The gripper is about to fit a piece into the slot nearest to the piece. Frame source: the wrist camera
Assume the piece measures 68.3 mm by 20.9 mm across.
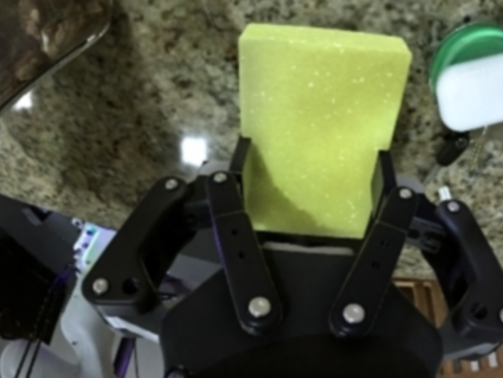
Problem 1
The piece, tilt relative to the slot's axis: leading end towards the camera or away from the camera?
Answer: away
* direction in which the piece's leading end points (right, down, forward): [-0.09, 0.78, 0.62]
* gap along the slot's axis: 36.9 mm
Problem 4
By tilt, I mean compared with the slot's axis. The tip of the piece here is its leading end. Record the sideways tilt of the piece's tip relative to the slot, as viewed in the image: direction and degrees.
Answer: Right, 9°
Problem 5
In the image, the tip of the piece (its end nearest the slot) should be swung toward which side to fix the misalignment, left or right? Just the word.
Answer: left
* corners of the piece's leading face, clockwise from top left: [253, 205], [361, 214], [363, 240], [247, 230]
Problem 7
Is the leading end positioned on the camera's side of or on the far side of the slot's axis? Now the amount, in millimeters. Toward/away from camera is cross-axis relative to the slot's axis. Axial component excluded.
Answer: camera's side, 1.2 mm
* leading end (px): [306, 222]
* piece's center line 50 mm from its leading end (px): [313, 158]
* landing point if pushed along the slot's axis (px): [294, 256]
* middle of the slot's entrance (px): [275, 248]
